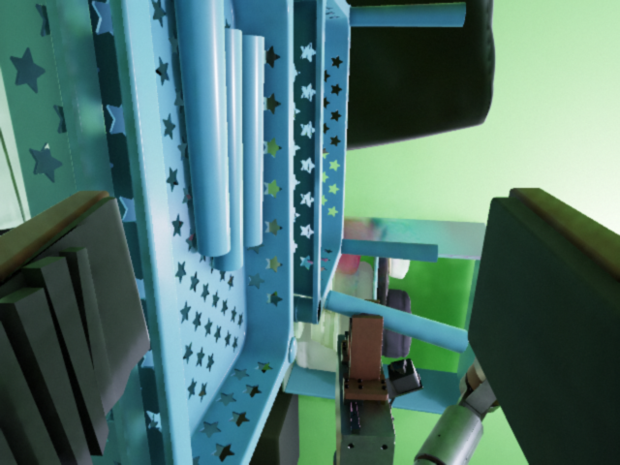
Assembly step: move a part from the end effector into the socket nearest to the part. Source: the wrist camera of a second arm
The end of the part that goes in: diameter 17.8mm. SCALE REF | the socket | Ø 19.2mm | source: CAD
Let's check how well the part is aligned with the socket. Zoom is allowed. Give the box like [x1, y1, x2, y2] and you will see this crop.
[290, 240, 390, 340]
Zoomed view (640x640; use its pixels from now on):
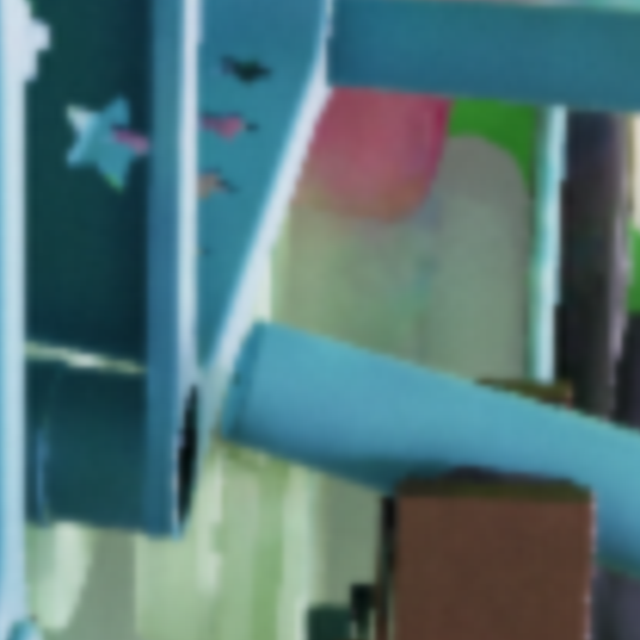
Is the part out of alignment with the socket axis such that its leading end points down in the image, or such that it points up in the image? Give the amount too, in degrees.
11° up
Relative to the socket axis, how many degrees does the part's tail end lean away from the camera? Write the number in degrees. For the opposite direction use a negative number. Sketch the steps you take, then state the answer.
If it were straight, the part would be seen about 83° from end-on
It's seen about 99° from end-on
Its tail end leans 99 - 83 = 16° away from the camera, so its leading end points toward the camera
Answer: 16
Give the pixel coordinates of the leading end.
(234, 376)
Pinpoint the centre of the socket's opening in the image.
(188, 456)
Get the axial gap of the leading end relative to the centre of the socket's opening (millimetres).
5.3
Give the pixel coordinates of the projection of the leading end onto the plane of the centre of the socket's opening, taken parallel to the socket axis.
(197, 372)
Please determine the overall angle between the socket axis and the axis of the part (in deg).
20
